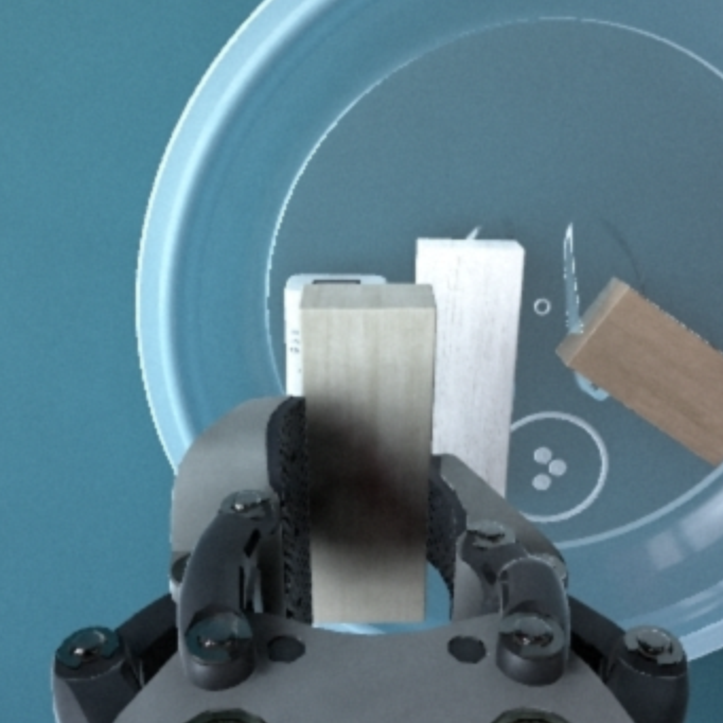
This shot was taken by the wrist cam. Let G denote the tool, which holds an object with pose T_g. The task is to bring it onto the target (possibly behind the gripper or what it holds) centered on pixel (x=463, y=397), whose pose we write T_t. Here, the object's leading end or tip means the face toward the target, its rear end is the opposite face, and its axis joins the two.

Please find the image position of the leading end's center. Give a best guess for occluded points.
x=367, y=448
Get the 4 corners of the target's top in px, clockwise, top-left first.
x=419, y=246, x=526, y=248, x=503, y=532, x=407, y=530
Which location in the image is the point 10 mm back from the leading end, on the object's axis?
x=367, y=471
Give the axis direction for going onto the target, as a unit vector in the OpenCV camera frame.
[0.00, -0.30, 0.96]
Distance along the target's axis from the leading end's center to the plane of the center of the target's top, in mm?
38 mm
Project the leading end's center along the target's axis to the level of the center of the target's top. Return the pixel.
x=367, y=394
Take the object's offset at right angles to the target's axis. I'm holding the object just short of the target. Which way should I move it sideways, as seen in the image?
Right.
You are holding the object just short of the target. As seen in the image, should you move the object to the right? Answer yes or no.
Yes
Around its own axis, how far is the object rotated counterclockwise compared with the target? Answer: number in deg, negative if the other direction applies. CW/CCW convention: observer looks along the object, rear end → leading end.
+1
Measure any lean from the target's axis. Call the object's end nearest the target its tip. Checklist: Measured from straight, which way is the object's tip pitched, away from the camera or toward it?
The tip is pitched 9° toward the camera.
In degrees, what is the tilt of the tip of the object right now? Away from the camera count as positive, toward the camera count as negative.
-9°
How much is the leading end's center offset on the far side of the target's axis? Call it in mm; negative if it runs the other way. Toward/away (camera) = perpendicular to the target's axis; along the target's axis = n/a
-6
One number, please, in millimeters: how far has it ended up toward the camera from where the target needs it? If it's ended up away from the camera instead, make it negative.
+6 mm
